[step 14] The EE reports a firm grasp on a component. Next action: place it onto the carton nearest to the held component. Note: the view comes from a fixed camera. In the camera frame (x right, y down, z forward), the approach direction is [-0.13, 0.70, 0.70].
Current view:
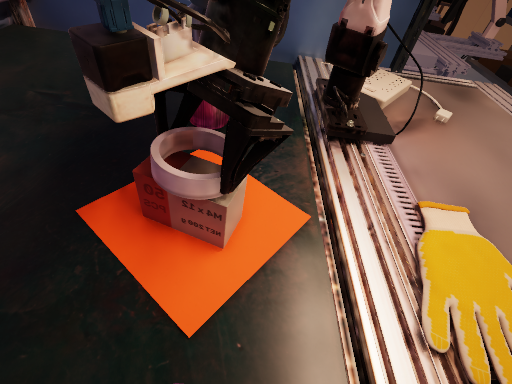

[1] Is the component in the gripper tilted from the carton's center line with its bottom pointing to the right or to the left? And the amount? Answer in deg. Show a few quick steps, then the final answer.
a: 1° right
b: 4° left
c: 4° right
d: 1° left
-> Bottom at (197, 169)
20 mm back along its center line: (198, 153)
If it were straight, that would be at (197, 154)
The difference has a component of 1.5 px to the right
At about 1.06 px/mm, that's 1.5 / 1.06 = 1.4 mm
Its top leans asin(1.4 / 20) = 4° that way, so its bottom points to the left
So: b
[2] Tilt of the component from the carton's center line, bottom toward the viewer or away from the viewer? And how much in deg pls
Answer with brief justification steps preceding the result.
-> If it were straight, the component would be seen about 49° from end-on
It's seen about 52° from end-on
Its top leans 52 - 49 = 3° away from the viewer, so its bottom points toward the viewer
So: toward, 3°
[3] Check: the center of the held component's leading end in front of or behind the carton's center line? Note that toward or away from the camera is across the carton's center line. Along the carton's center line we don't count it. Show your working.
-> Bottom at (197, 169), carton at (191, 172)
Gap along the axis ≈ 5.8 mm
Pushed straight on, it lands at (197, 174)
Its miss has a component of 1.8 px toward the viewer
Scale that way ≈ 0.65 px/mm
Offset = 1.8 / 0.65 = 2.8 mm
So: in front
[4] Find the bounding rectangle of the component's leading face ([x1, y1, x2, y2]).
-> [151, 145, 239, 200]
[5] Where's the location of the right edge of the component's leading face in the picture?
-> (239, 171)
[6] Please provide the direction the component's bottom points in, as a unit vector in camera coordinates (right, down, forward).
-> [-0.19, 0.73, 0.65]
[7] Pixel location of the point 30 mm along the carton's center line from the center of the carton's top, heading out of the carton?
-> (190, 148)
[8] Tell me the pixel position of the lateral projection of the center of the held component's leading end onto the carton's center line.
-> (191, 168)
